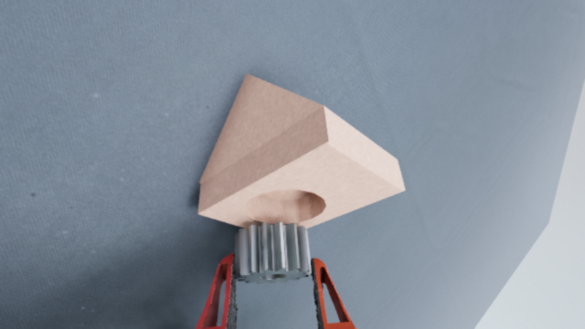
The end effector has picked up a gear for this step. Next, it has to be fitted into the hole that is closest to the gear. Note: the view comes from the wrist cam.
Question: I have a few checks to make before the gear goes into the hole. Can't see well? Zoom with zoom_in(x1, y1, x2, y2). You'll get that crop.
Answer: zoom_in(200, 140, 360, 300)
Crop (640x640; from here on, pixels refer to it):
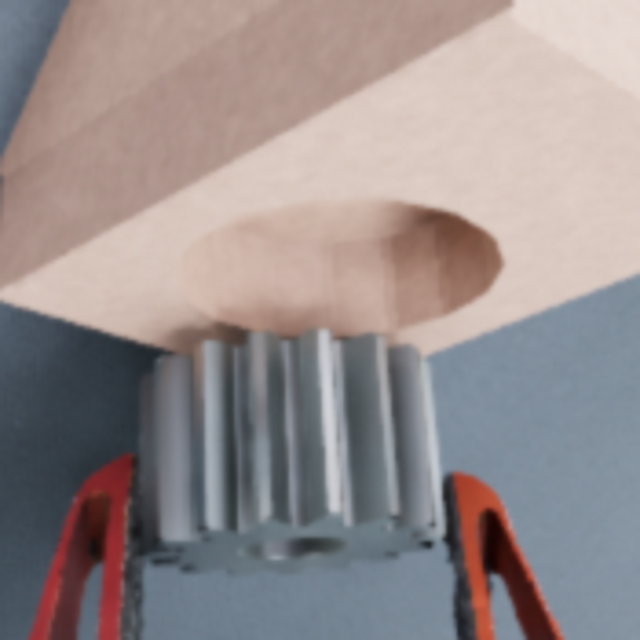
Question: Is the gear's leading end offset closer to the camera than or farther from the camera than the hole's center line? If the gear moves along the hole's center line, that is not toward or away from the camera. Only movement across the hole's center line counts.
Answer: Farther
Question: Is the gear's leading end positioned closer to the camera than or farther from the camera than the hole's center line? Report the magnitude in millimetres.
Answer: Farther, 28.8 mm
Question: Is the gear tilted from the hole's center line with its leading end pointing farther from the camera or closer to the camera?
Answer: Closer
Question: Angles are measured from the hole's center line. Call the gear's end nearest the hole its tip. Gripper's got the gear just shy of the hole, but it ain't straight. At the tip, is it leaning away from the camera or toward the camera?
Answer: Toward
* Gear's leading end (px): [286, 374]
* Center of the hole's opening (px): [339, 275]
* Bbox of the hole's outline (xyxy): [174, 199, 504, 336]
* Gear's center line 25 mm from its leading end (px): [294, 548]
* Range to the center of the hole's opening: 17.9 cm
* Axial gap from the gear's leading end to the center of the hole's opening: 2.6 mm
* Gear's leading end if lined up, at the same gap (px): [340, 293]
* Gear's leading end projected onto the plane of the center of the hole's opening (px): [285, 357]
